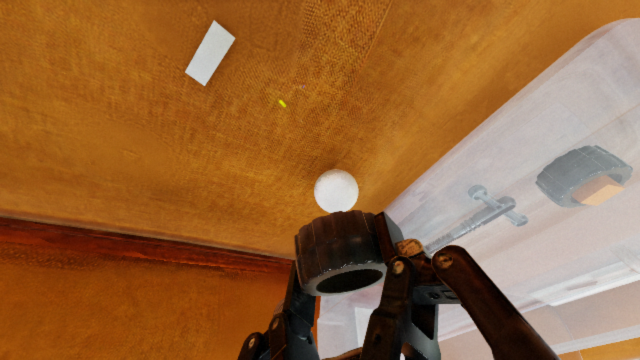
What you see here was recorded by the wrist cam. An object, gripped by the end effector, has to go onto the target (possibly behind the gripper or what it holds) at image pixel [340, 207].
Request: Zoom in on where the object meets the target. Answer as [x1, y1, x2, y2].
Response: [270, 180, 400, 310]
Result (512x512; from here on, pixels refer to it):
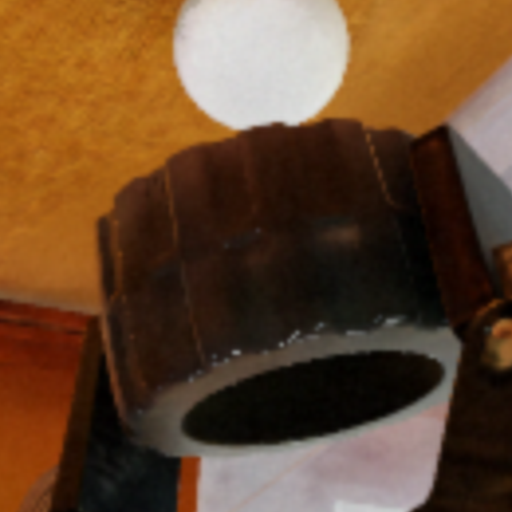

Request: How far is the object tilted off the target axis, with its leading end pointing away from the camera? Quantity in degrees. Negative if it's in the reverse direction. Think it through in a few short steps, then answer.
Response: Leading end at (268,214)
30 mm back along its center line: (310,392)
If it were straight, that would be at (309,381)
The difference has a component of 12.6 px away from the camera
At about 2.97 px/mm, that's 12.6 / 2.97 = 4.2 mm
Its rear end leans asin(4.2 / 30) = 8° that way, so its leading end points towards the camera
Final answer: -8

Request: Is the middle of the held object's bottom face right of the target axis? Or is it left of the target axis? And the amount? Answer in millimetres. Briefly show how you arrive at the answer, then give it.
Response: Leading end at (268,214), target at (277,108)
Gap along the axis ≈ 25.2 mm
Pushed straight on, it lands at (242,106)
Its miss has a component of 33.4 px left
Scale that way ≈ 5.13 px/mm
Offset = 33.4 / 5.13 = 6.5 mm
Final answer: 6.5 mm left

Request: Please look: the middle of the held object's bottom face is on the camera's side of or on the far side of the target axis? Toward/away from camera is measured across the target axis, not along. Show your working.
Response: Leading end at (268,214), target at (277,108)
Gap along the axis ≈ 25.2 mm
Pushed straight on, it lands at (242,106)
Its miss has a component of 10.7 px towards the camera
Scale that way ≈ 3.36 px/mm
Offset = 10.7 / 3.36 = 3.2 mm
Final answer: Camera's side

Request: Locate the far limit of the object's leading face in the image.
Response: (288,280)

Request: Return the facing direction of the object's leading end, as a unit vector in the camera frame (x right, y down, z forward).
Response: [-0.16, -0.75, 0.64]
